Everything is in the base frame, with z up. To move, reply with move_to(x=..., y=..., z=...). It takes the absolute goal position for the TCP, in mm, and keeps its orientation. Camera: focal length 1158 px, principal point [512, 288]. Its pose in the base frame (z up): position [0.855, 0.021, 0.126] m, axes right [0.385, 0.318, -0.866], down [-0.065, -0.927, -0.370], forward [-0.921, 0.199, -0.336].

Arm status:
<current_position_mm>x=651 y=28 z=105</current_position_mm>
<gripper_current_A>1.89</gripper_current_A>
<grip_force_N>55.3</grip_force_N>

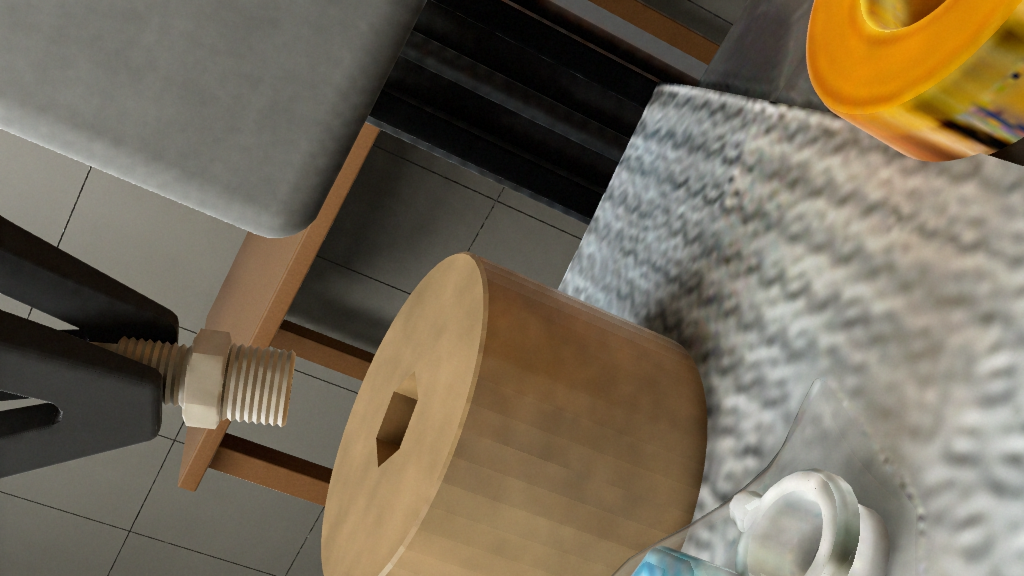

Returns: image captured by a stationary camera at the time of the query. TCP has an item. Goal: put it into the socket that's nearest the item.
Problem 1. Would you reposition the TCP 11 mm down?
move_to(x=651, y=28, z=94)
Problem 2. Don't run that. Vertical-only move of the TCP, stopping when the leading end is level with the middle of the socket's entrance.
move_to(x=651, y=28, z=87)
